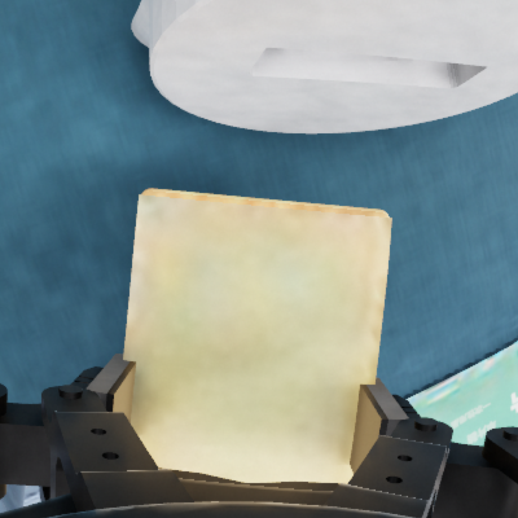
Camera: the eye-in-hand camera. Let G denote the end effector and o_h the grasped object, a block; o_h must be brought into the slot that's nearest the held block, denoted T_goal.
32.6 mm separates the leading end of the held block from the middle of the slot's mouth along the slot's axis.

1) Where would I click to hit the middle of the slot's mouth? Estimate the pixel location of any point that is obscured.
(373, 69)

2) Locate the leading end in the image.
(266, 198)

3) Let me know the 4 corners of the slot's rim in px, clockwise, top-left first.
(266, 47), (488, 66), (454, 89), (246, 75)

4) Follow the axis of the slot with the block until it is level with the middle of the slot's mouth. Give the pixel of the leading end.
(258, 87)

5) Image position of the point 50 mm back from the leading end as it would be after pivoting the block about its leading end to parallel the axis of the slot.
(277, 381)

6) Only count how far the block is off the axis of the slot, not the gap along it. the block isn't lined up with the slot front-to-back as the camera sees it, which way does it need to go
forward, toward the camera

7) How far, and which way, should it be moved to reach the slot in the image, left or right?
33.0 mm right

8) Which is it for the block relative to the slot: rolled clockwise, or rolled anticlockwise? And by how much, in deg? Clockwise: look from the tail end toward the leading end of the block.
Anticlockwise, 16°

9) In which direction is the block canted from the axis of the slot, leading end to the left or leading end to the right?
Right

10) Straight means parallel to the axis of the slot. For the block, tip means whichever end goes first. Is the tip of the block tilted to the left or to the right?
The tip is tilted to the right.

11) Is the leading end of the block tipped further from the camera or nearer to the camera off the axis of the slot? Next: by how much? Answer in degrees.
Nearer, 6°

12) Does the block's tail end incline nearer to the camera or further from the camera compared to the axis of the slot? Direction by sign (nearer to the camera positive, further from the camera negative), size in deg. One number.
-6
